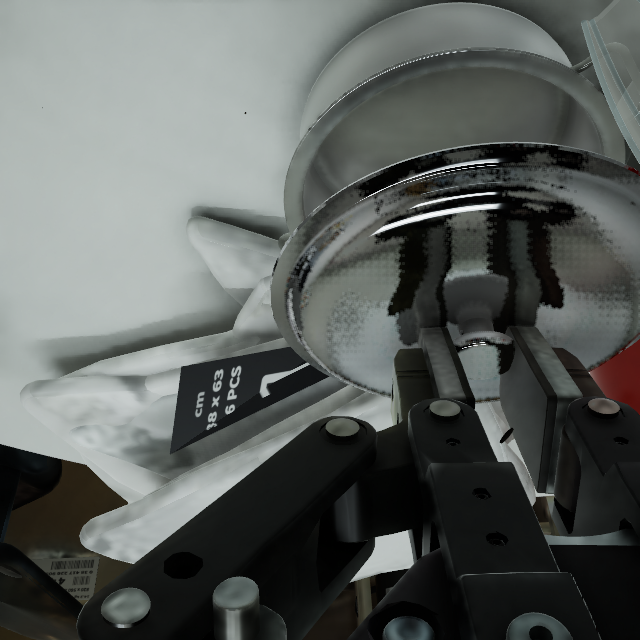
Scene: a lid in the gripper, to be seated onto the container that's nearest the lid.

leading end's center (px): (471, 298)
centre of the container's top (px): (450, 201)
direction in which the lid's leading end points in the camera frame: [0.01, -0.82, 0.58]
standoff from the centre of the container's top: 49.6 mm
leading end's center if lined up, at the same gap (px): (478, 333)
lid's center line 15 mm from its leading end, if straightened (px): (481, 348)
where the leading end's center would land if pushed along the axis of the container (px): (443, 163)
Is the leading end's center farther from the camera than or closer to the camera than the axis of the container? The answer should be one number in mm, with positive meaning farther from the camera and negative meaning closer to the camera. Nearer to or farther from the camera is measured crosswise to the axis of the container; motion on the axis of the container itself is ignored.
-15.1
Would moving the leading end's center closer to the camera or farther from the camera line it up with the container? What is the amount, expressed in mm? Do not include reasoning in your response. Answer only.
farther, 15.1 mm
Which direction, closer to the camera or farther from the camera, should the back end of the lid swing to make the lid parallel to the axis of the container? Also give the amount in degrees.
closer, 2.0°
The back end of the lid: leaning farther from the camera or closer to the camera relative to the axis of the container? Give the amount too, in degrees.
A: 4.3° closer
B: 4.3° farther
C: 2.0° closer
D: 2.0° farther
D
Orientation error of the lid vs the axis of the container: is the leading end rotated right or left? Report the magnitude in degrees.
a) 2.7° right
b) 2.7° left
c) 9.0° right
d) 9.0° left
a
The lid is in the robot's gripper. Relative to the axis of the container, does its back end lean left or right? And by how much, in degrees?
left, 2.7°
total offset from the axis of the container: 15.1 mm
